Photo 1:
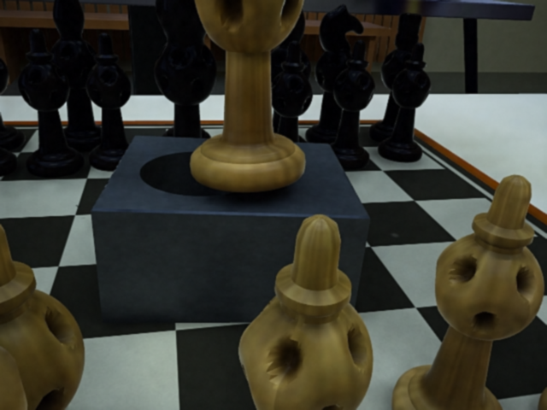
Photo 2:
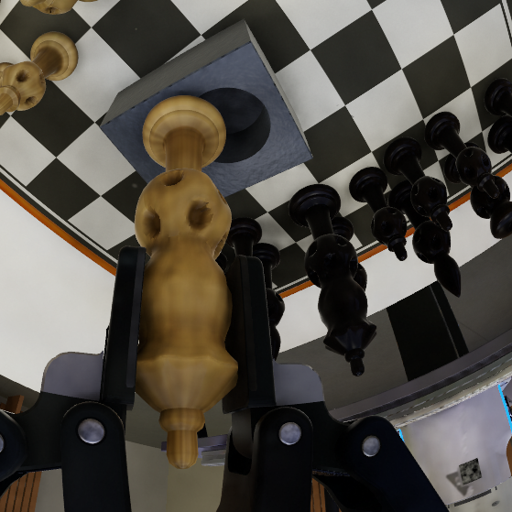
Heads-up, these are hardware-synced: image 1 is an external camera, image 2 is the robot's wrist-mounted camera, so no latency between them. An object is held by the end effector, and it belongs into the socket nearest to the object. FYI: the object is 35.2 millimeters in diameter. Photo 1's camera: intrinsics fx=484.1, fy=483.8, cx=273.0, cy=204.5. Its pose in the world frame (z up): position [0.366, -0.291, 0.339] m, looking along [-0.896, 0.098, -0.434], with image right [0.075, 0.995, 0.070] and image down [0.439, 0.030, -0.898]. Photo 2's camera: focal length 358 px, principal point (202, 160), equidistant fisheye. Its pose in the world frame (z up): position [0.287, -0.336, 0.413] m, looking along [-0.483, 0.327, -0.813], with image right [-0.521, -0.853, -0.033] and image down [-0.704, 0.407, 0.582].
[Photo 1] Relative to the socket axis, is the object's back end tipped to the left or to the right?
left

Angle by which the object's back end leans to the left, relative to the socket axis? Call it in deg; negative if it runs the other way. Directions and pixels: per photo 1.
4

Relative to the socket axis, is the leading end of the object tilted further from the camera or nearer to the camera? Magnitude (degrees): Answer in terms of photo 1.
nearer, 2°

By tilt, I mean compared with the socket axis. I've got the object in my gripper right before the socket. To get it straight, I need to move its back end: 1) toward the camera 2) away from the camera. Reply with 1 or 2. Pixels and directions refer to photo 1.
1

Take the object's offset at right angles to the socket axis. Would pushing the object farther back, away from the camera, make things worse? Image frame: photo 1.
No

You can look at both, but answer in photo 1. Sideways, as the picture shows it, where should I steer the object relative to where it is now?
Further left

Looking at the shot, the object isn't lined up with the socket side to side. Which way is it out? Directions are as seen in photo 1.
Right
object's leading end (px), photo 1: (248, 171)
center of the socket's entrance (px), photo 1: (200, 171)
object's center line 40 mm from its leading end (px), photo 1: (244, 35)
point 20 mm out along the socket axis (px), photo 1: (200, 112)
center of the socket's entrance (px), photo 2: (227, 127)
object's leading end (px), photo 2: (184, 131)
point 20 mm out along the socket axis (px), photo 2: (228, 153)
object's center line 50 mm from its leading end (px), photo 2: (184, 212)
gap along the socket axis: 4.7 mm
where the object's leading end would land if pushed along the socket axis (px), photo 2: (185, 125)
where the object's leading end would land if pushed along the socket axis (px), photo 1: (247, 185)

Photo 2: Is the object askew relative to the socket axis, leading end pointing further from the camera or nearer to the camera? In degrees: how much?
further, 1°
